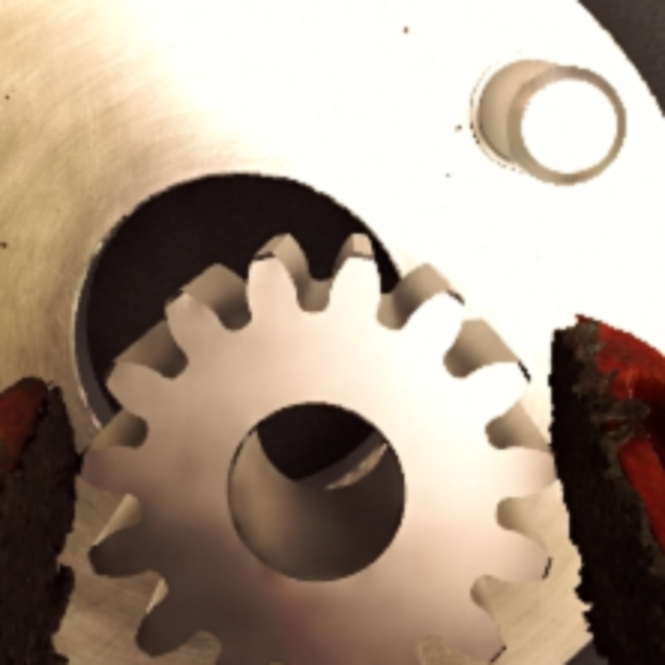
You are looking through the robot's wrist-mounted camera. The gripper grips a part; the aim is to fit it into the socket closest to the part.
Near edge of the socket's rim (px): (277,176)
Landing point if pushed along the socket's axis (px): (329,329)
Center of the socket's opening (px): (242,344)
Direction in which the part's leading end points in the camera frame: [0.06, 0.00, 1.00]
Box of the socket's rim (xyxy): [73, 174, 414, 506]

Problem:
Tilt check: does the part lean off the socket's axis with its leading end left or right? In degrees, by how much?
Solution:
1 deg right

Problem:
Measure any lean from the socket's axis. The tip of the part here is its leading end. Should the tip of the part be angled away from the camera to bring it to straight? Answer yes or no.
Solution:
no
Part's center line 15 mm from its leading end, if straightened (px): (319,477)
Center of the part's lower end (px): (323,420)
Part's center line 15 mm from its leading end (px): (319,458)

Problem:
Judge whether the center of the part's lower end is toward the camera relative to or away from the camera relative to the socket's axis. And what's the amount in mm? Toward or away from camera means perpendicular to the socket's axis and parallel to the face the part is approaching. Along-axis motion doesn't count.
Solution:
5.0 mm toward
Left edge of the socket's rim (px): (75,307)
